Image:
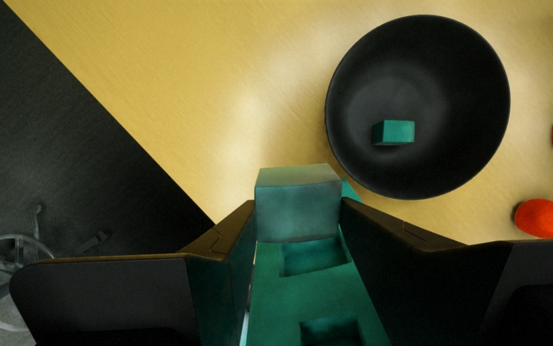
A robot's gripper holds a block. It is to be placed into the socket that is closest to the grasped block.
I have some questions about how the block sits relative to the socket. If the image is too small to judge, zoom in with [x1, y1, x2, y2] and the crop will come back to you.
[150, 76, 420, 346]
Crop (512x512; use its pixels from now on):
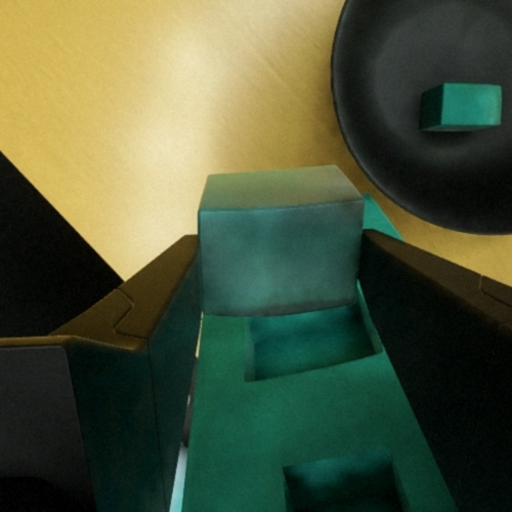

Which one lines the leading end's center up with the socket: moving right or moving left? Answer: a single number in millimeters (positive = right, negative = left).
+6.4

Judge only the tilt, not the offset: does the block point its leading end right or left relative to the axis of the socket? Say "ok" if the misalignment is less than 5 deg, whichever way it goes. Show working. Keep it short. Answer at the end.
Leading end at (274, 283)
30 mm back along its center line: (273, 184)
If it were straight, that would be at (251, 189)
The difference has a component of 22.8 px right
At about 3.79 px/mm, that's 22.8 / 3.79 = 6.0 mm
Its rear end leans asin(6.0 / 30) = 12° that way, so its leading end points left
Answer: Left

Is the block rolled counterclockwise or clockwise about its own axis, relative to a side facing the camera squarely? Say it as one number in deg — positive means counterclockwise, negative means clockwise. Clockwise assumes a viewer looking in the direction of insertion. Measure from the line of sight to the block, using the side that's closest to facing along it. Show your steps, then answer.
Across its leading end, its midline runs from (206, 286) to (342, 280)
Square to the camera, that would run from (207, 283) to (344, 284)
So it's rolled about 5° counterclockwise
Answer: +5

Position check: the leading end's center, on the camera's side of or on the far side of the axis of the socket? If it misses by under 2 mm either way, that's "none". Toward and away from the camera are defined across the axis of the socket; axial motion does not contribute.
Camera's side

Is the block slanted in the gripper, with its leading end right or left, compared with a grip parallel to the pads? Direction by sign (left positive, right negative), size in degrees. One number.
-1

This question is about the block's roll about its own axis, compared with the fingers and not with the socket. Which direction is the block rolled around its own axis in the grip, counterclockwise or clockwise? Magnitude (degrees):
1 deg clockwise

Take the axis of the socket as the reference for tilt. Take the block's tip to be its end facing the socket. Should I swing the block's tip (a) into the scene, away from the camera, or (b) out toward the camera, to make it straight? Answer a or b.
a

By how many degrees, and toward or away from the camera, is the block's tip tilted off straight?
2 degrees, toward the camera.

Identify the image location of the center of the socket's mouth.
(306, 329)

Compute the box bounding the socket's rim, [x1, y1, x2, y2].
[242, 284, 388, 383]

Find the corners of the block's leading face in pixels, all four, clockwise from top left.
(209, 259), (330, 254), (358, 314), (203, 321)

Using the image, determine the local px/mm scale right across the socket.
2.8

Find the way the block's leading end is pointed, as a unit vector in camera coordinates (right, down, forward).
[0.04, 0.95, 0.31]

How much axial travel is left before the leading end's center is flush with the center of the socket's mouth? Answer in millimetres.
35.4 mm

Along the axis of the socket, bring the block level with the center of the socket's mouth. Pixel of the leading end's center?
(298, 377)

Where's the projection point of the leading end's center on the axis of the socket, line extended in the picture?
(286, 243)

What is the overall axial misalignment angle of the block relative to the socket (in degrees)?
12
